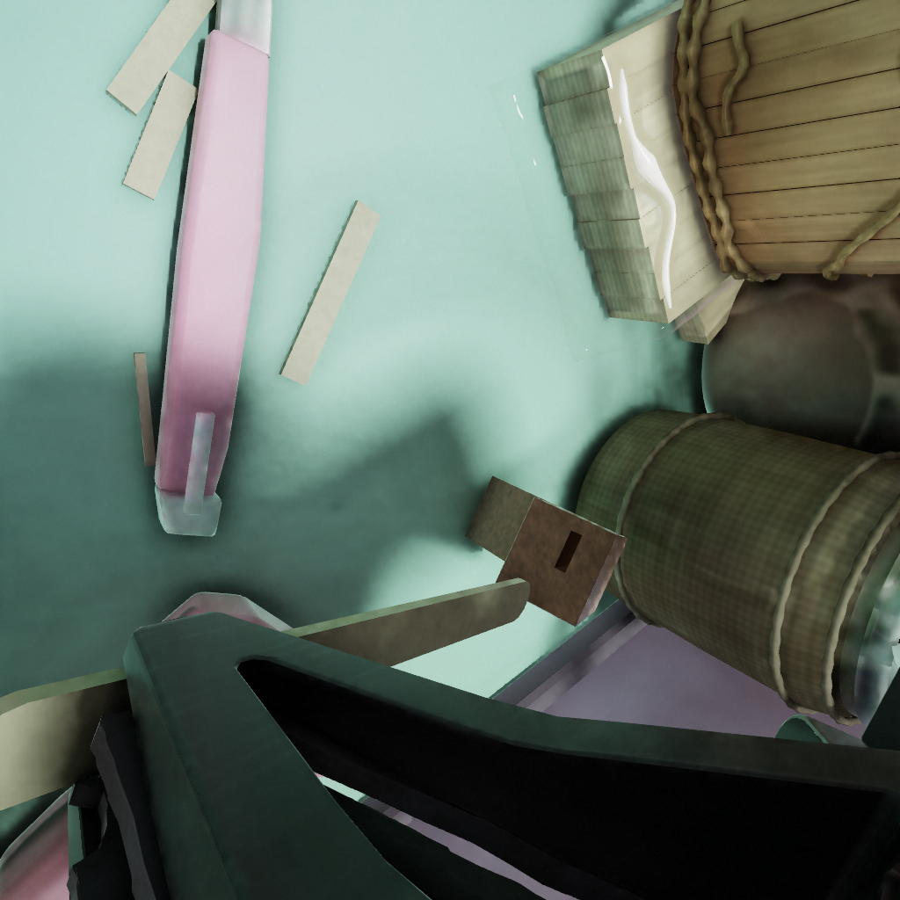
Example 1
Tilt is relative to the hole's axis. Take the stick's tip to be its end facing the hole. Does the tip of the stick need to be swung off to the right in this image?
No.
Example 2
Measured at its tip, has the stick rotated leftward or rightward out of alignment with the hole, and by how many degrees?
Rightward, 10.9°
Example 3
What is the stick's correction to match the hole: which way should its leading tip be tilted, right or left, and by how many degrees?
Left, 10.9 degrees
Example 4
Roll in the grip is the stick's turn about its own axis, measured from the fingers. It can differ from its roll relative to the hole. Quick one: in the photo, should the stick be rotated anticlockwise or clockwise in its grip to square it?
It should be rotated clockwise in its grip.
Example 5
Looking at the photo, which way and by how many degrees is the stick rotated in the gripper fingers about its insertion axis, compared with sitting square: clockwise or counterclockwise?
counterclockwise, 6.7°
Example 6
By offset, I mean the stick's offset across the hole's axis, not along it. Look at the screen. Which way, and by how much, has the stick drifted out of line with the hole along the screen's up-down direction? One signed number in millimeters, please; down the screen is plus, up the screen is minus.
+10.4 mm
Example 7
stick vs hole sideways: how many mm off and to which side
7.2 mm, left
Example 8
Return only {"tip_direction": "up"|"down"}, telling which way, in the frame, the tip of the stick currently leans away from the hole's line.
{"tip_direction": "up"}
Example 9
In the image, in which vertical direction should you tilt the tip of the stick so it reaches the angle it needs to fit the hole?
Down
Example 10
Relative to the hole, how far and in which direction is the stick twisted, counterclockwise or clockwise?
It's twisted 5.1° counterclockwise.
